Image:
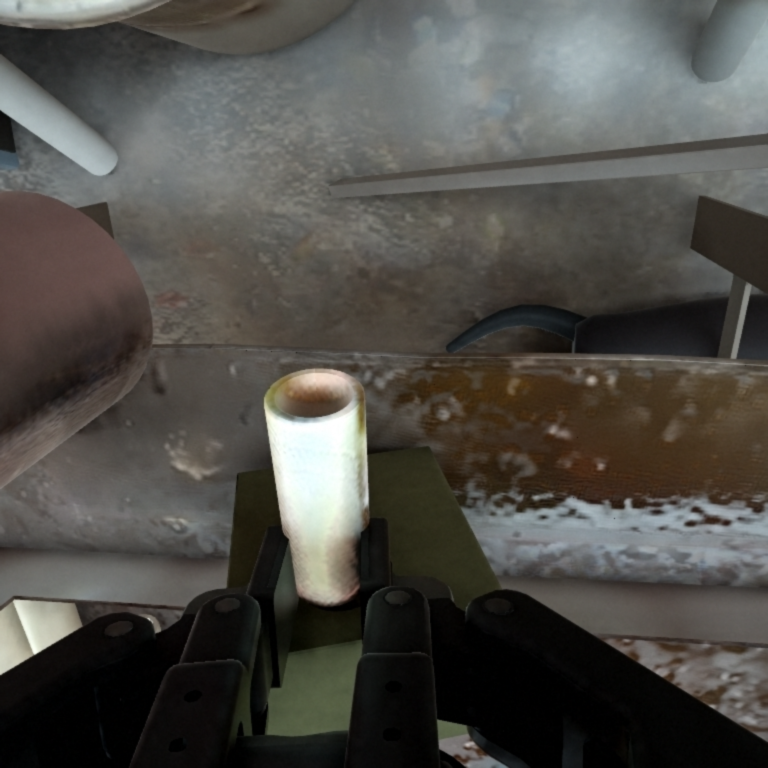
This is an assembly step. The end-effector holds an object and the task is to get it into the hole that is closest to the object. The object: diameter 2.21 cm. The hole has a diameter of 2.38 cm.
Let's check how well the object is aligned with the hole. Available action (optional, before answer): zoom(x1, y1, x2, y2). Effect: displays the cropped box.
zoom(140, 310, 510, 680)
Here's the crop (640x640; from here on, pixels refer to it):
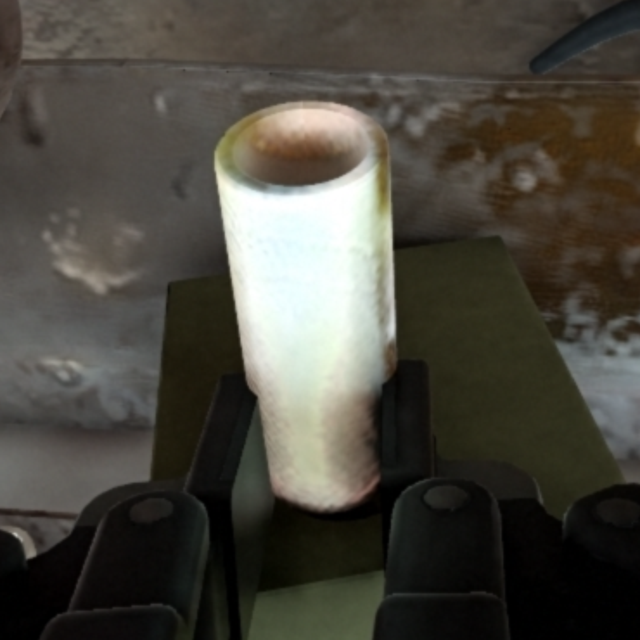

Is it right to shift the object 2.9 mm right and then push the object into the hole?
Not yet. Swing the object's tail end 11° away from the camera, pivoting on its leading end. Then make that move, and guide it straight in.
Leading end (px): (330, 455)
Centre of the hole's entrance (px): (349, 467)
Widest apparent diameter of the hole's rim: 150 px
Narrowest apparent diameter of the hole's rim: 100 px
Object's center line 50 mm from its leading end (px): (307, 205)
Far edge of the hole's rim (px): (343, 420)
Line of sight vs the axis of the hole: 50°
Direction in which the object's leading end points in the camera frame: [0.01, 0.83, 0.55]
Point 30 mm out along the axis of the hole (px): (331, 306)
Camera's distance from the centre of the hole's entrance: 17.9 cm
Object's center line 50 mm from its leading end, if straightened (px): (295, 169)
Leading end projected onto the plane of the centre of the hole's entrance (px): (331, 470)
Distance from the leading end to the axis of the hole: 2.9 mm
